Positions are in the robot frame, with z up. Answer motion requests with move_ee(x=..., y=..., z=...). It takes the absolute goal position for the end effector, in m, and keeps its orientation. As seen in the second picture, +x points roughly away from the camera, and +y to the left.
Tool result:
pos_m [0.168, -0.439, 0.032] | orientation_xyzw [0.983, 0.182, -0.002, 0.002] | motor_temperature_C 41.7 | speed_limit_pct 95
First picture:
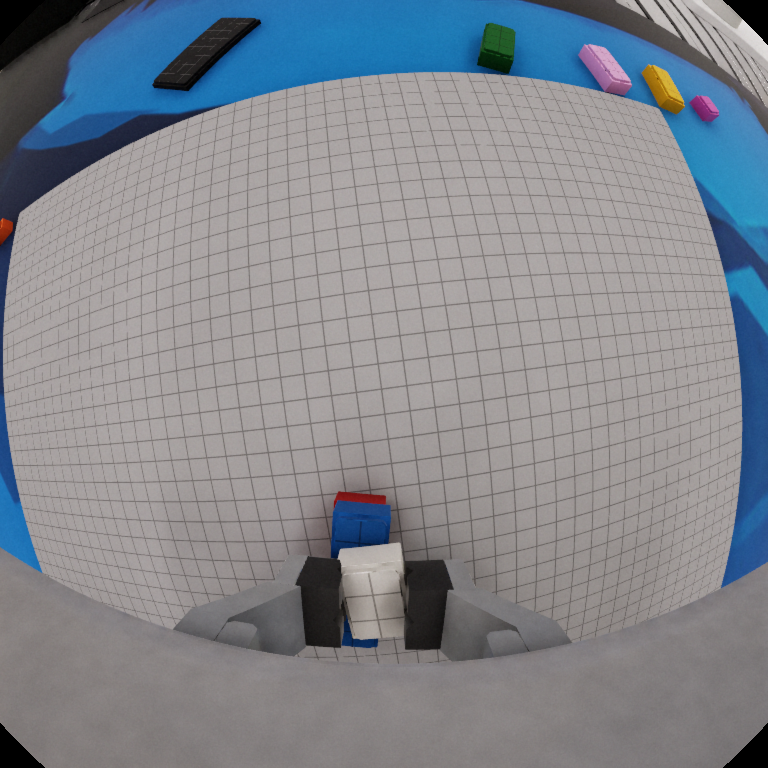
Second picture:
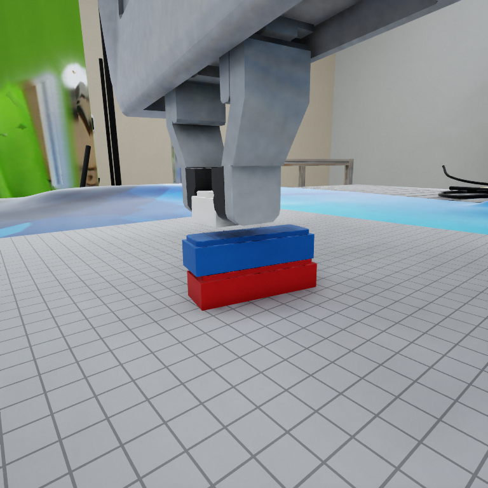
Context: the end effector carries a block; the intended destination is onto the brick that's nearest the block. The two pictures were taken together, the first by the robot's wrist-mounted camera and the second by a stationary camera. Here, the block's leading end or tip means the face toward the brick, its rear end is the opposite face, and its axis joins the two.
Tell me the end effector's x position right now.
0.168 m
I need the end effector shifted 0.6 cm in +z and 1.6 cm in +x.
move_ee(x=0.184, y=-0.439, z=0.038)
